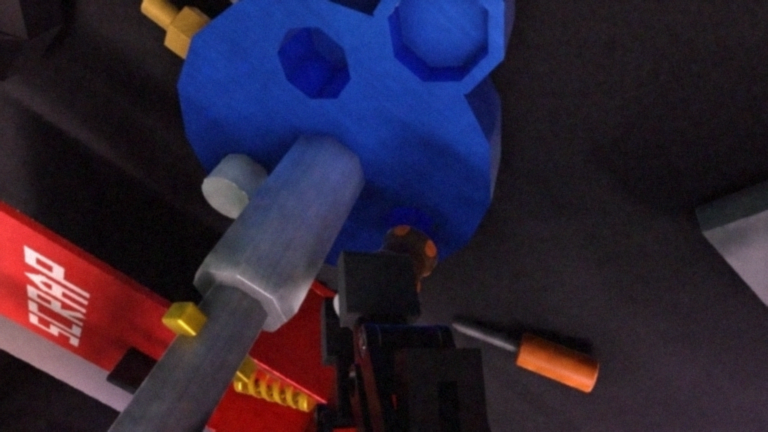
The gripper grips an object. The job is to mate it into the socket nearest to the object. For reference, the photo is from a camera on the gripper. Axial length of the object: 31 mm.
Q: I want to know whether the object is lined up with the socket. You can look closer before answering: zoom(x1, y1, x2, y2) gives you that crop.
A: zoom(360, 140, 490, 270)
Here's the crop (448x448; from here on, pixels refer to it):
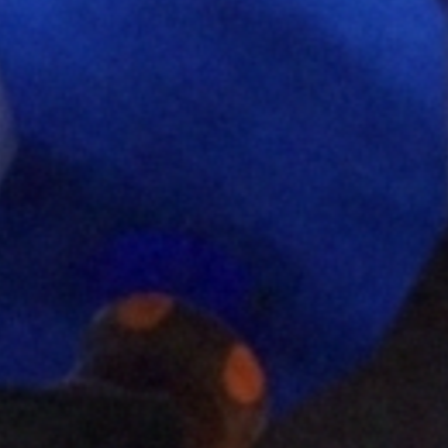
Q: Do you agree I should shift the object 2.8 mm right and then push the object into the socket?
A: No. That move goes the wrong way. Tilt the object's back end 12° right, pivoting on its leading end. Shift the object 2.8 mm left. Then slide it straight in.
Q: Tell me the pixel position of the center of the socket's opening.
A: (172, 307)
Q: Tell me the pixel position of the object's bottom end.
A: (184, 364)
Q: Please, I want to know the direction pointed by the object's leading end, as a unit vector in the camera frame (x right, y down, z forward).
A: [0.49, -0.57, 0.65]
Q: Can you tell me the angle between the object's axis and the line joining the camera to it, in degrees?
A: 50
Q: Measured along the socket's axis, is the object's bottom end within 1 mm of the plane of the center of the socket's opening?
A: no
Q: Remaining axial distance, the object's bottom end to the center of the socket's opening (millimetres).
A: 6.3 mm
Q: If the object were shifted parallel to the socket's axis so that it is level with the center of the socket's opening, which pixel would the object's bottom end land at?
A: (201, 316)
